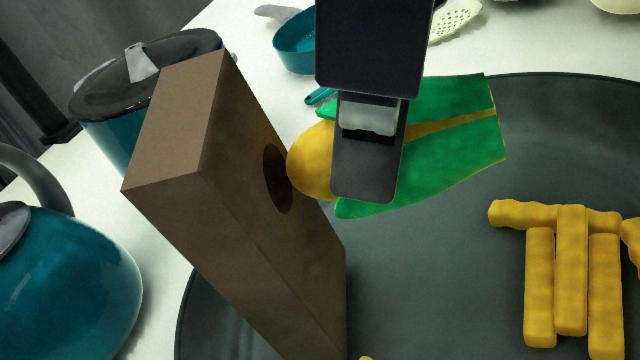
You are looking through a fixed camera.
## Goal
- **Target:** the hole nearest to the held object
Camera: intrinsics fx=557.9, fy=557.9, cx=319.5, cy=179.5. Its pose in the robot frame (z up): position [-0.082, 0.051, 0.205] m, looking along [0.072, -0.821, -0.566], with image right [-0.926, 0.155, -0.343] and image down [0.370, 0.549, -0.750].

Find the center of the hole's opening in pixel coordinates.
(278, 178)
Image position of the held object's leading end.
(288, 173)
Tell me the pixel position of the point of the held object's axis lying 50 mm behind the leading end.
(415, 134)
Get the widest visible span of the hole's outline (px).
72 px
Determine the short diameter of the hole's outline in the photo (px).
25 px
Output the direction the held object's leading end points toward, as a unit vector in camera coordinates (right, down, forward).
[-0.92, 0.28, 0.27]
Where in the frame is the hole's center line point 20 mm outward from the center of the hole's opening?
(328, 166)
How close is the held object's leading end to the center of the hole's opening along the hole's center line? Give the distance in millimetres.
3.1 mm
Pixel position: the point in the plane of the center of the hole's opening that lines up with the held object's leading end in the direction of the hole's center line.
(281, 175)
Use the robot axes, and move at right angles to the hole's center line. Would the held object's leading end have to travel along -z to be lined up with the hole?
No
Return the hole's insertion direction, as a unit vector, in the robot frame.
[0.97, -0.25, 0.00]
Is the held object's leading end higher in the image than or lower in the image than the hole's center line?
Higher
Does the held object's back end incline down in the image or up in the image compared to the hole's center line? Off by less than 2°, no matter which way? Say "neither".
Up
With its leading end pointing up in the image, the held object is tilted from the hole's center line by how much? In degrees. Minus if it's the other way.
-3
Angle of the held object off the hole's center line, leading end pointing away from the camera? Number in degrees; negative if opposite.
0
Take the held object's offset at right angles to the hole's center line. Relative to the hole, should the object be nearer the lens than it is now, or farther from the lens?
Nearer
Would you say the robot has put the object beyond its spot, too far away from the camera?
Yes
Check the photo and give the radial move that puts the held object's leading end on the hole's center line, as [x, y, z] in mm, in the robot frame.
[0.9, 3.5, 1.4]
